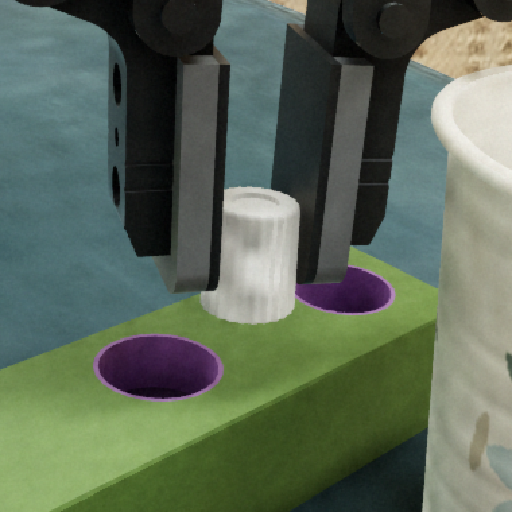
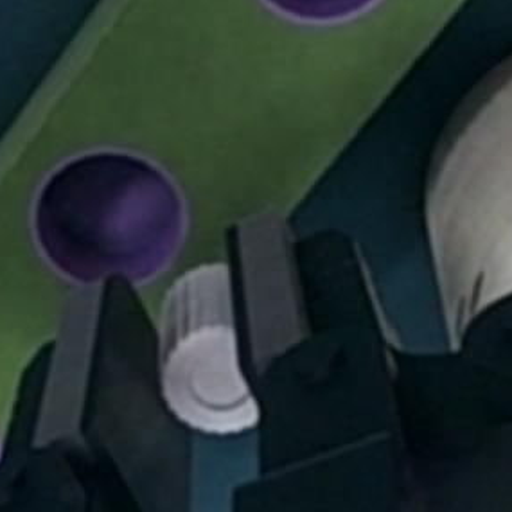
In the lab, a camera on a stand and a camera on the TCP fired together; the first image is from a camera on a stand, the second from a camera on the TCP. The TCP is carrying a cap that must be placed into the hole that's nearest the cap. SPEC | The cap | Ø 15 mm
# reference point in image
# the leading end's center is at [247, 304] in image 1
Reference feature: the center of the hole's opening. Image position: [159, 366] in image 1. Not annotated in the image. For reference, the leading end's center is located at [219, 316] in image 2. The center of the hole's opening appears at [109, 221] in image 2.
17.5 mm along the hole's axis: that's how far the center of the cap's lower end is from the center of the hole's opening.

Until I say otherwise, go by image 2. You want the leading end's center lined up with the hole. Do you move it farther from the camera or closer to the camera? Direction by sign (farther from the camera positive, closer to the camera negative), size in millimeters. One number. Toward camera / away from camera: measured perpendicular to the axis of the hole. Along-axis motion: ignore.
-5.5
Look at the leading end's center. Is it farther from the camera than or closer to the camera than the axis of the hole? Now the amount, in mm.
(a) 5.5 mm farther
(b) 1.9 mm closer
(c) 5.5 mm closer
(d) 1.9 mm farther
a
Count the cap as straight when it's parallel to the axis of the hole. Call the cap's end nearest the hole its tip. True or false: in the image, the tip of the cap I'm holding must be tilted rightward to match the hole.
False
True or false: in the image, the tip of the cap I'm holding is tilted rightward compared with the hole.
True
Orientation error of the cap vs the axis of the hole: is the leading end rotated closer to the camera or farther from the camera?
Farther
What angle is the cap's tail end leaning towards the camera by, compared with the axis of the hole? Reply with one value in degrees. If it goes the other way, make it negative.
+3.8
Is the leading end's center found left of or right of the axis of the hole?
Right
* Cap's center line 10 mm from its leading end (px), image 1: [251, 247]
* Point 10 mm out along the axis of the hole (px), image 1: [162, 315]
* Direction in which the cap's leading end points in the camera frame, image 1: [-0.13, 0.91, 0.39]
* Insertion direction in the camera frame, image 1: [-0.16, 0.88, 0.45]
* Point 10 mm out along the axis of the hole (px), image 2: [106, 253]
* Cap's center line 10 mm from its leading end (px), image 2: [220, 351]
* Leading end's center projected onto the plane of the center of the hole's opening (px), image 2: [214, 256]
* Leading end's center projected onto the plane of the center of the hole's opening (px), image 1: [238, 395]
